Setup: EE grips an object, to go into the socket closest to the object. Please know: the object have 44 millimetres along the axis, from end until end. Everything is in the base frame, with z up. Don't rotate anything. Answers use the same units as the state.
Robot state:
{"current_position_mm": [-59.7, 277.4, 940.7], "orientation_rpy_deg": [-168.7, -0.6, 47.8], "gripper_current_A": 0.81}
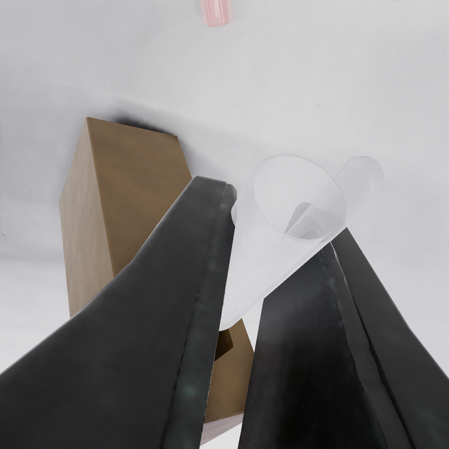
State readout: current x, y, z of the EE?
[-59.7, 277.4, 940.7]
